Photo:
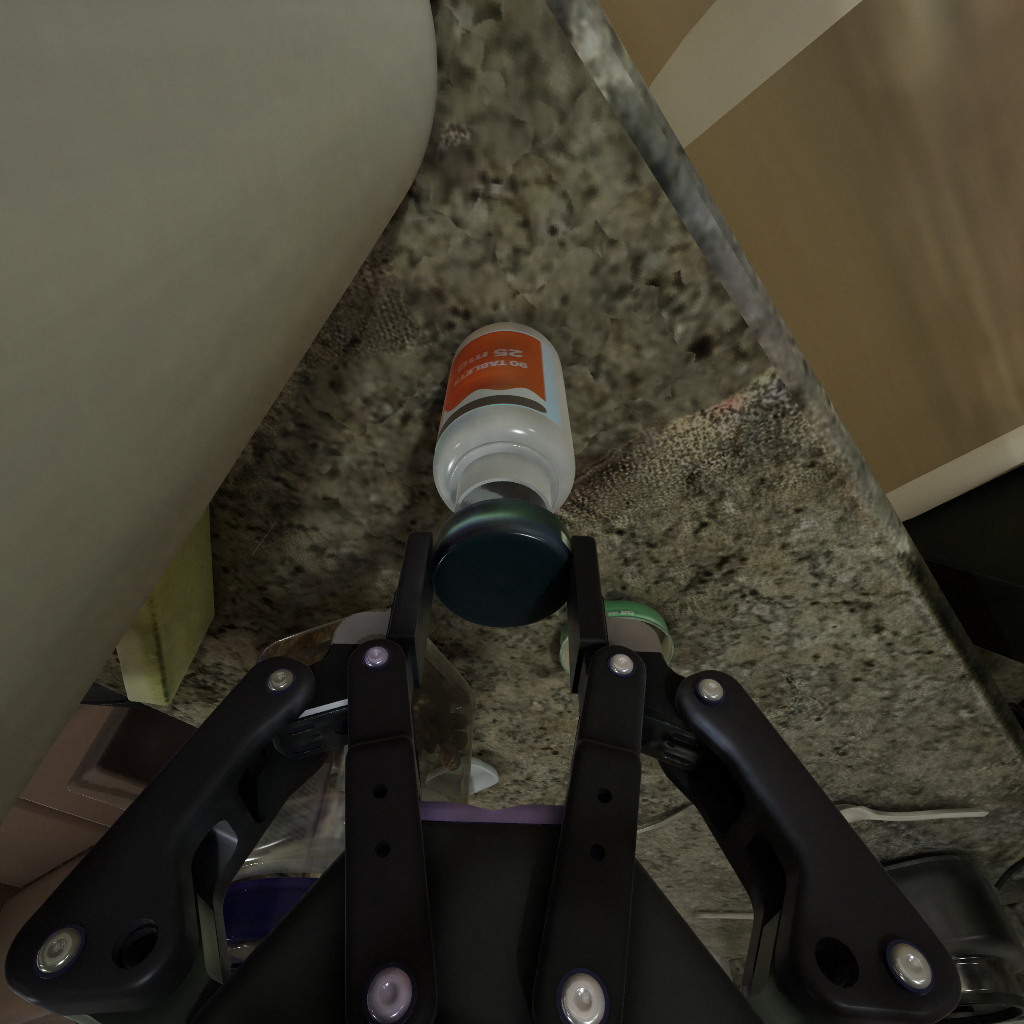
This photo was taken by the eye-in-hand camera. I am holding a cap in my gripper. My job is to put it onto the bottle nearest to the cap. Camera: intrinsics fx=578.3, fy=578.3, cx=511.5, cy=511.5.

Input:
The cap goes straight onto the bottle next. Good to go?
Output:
No. Move the cap 3.6 mm away from the camera. Then push it straight on.

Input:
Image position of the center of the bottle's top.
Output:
[503, 517]

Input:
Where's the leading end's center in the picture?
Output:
[503, 550]

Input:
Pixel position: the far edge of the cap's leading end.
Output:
[502, 596]

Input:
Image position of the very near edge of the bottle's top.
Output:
[503, 477]

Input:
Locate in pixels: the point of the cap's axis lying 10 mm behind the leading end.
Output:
[503, 575]

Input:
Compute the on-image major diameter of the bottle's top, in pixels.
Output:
98 px

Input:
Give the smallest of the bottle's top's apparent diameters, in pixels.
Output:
75 px

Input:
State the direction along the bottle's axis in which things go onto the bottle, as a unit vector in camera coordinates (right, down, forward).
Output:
[0.00, -0.64, 0.77]

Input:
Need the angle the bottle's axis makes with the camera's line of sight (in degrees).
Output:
40 degrees

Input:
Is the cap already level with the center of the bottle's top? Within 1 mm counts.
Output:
No

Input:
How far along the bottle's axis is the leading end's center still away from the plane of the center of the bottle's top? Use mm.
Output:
19.4 mm

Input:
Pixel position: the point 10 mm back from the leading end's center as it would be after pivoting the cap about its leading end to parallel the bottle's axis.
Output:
[503, 575]

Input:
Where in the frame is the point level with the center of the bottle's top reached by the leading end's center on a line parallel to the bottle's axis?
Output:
[504, 508]
